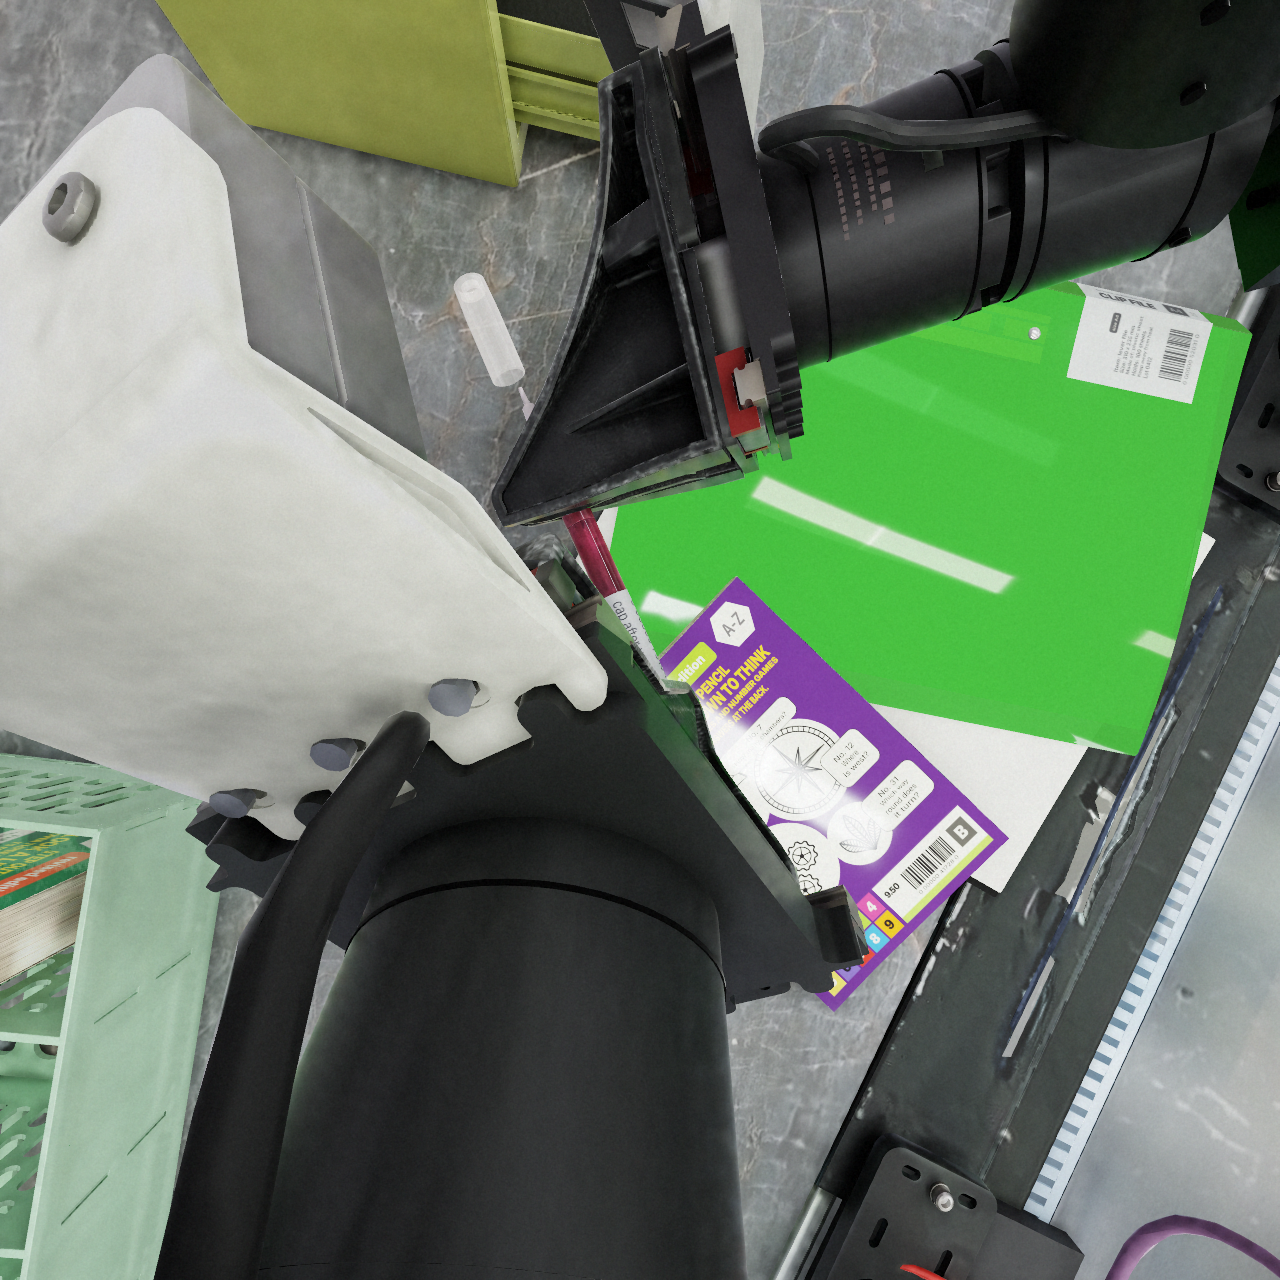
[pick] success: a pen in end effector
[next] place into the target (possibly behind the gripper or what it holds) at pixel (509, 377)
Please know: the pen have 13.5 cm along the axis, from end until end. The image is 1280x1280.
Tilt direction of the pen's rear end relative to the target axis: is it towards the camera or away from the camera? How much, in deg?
Towards, 1.1°

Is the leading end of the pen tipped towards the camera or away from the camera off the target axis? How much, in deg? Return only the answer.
Away, 1.1°

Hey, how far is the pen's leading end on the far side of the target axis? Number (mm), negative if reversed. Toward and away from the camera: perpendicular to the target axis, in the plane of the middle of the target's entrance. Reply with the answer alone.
1.0

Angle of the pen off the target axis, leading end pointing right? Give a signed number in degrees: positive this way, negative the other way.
-0.9
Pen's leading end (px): (519, 388)
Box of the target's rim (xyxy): [495, 368, 523, 386]
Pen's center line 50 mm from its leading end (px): (580, 523)
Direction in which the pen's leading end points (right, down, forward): [-0.41, -0.91, 0.02]
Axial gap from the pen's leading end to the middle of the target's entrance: 4.1 mm
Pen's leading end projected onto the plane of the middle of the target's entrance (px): (515, 376)
